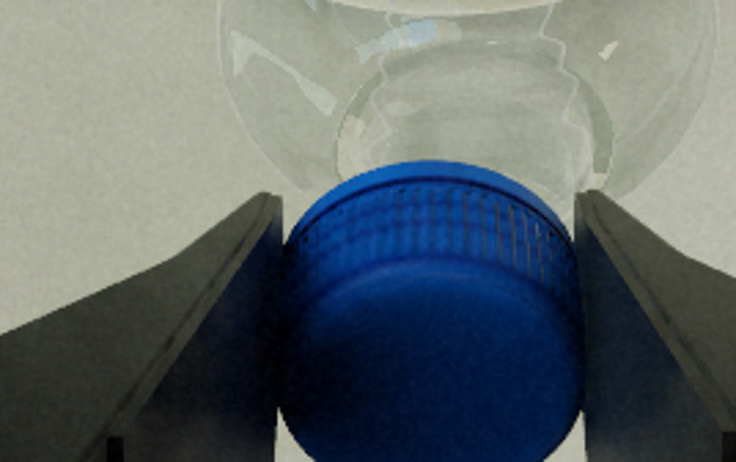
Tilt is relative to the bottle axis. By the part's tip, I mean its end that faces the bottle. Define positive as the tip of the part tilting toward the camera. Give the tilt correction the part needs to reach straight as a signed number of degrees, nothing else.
4
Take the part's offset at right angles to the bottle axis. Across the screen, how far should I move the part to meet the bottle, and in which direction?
5.5 mm to the right
